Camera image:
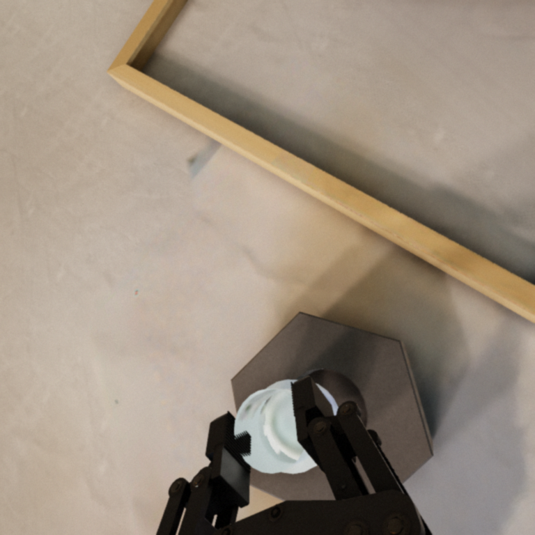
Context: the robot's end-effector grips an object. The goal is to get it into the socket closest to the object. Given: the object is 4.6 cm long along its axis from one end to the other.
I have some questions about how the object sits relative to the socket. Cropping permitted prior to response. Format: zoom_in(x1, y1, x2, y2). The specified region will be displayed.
zoom_in(210, 325, 420, 535)
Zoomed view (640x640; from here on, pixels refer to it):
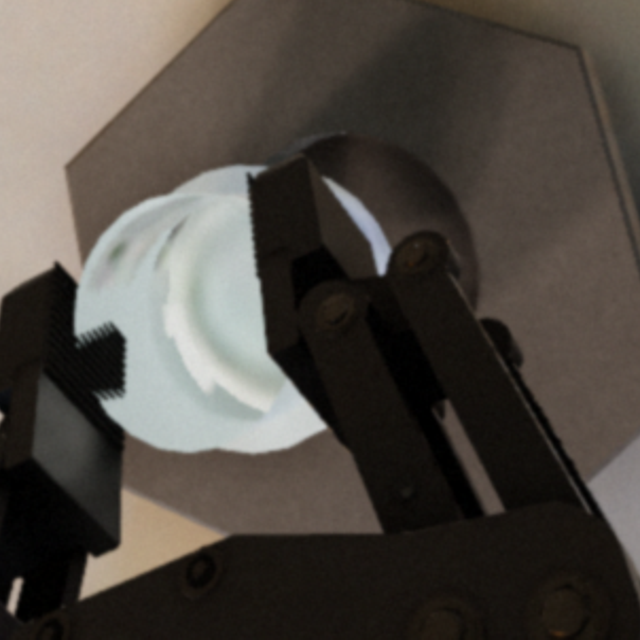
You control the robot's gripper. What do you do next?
Move the object 7.6 mm right and 2.9 mm up in the image. Then guide it straight in.
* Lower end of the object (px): (284, 296)
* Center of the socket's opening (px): (344, 272)
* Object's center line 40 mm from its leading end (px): (196, 321)
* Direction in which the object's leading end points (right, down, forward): [0.35, 0.23, 0.91]
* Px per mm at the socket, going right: 6.2
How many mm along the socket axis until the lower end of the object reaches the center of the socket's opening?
Can't tell exactly from nearly end-on: roughly 1 to 25 mm. A look from the side would settle it.
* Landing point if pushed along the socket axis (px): (298, 290)
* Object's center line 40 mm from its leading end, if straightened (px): (203, 332)
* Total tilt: 2.2 degrees
